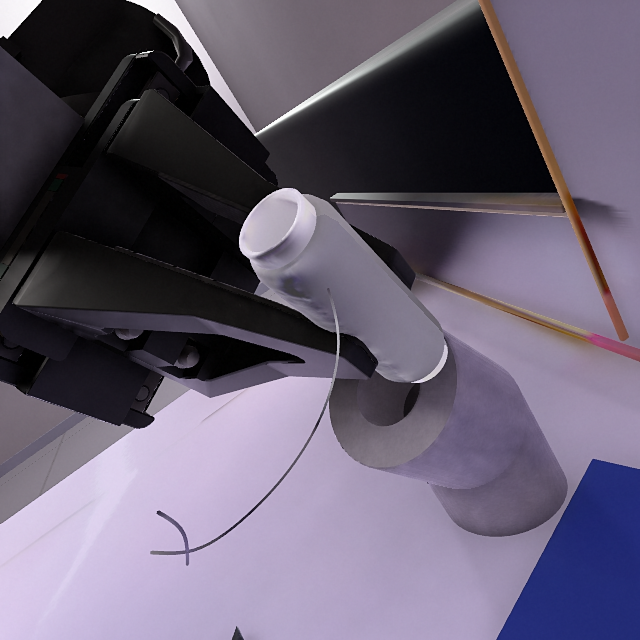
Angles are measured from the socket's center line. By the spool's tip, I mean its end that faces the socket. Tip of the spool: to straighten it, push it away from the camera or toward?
Toward
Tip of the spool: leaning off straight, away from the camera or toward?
Away
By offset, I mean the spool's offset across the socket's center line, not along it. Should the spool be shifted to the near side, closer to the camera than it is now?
No
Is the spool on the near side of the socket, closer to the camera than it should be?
Yes
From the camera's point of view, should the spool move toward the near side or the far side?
Toward the far side.
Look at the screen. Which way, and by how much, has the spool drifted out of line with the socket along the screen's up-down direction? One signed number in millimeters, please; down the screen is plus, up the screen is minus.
-10.9 mm
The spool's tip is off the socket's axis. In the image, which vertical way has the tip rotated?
Down
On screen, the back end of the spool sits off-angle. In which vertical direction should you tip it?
Down
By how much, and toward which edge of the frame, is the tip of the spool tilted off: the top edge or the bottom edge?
8° toward the bottom edge
